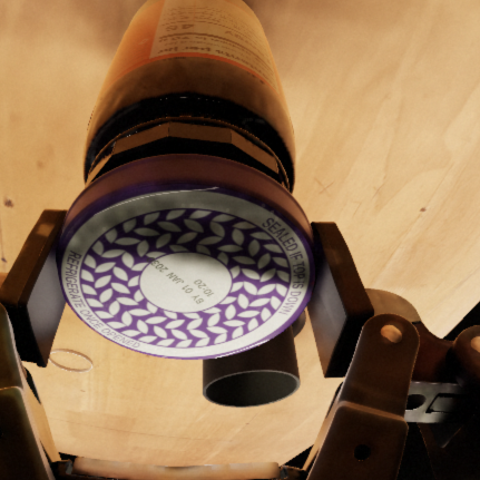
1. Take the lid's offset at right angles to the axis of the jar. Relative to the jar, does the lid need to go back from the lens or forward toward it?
Forward toward the lens, 1 mm.
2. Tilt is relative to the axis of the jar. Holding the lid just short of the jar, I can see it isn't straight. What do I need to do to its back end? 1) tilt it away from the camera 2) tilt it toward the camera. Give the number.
1
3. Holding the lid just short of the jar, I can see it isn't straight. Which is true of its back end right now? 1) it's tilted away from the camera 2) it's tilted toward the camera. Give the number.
2
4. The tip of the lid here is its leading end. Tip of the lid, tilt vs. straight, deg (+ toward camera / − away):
-6°
